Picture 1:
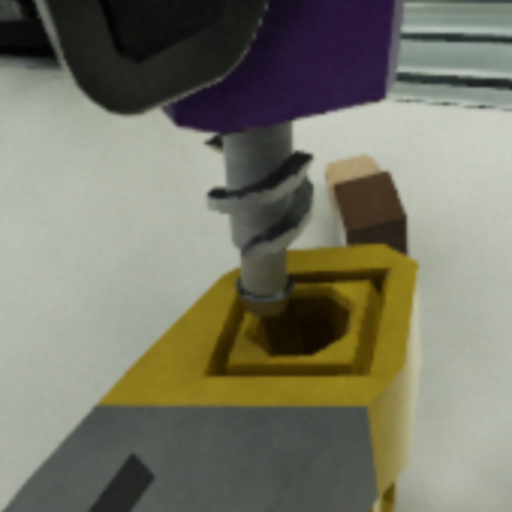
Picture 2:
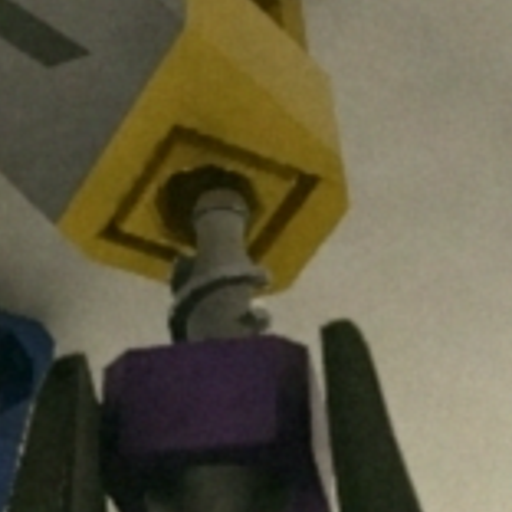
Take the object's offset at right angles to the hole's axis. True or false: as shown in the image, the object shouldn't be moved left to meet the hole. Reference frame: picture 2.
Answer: False
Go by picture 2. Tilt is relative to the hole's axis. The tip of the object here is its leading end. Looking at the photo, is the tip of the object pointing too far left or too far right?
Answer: It's pointing too far right.
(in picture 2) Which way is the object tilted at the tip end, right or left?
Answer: Right
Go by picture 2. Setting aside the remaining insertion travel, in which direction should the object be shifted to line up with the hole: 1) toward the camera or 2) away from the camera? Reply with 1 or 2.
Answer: 2
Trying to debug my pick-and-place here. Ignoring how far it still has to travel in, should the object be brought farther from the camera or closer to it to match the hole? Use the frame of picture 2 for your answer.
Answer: Farther
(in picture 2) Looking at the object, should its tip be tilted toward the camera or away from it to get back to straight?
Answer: away
